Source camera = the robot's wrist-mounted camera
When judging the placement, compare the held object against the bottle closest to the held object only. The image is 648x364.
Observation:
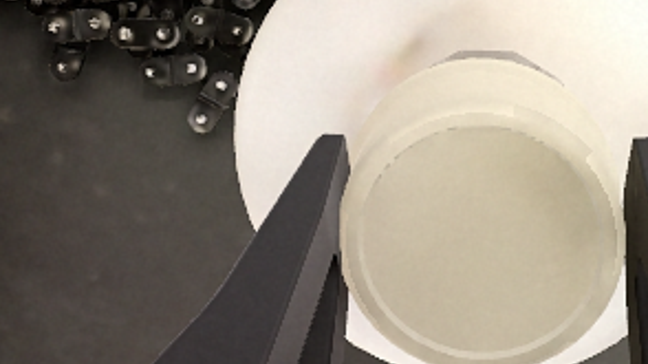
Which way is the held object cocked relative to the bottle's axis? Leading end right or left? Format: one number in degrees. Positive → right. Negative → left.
0

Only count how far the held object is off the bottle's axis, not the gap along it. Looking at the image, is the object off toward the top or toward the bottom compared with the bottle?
It's off toward the bottom of the image.

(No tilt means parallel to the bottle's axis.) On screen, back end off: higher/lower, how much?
Lower, 11°
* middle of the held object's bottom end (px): [483, 187]
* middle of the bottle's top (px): [485, 151]
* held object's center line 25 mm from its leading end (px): [480, 244]
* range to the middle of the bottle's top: 15.8 cm
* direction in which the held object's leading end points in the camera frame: [-0.03, -0.19, 0.98]
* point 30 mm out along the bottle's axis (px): [484, 167]

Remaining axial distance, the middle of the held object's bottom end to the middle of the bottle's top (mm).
Unclear when looking along the axis: probably 0 to 13 mm. A look from the side would help.
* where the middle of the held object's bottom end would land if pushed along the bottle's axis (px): [483, 184]
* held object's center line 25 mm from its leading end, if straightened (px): [482, 207]
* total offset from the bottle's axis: 5 mm
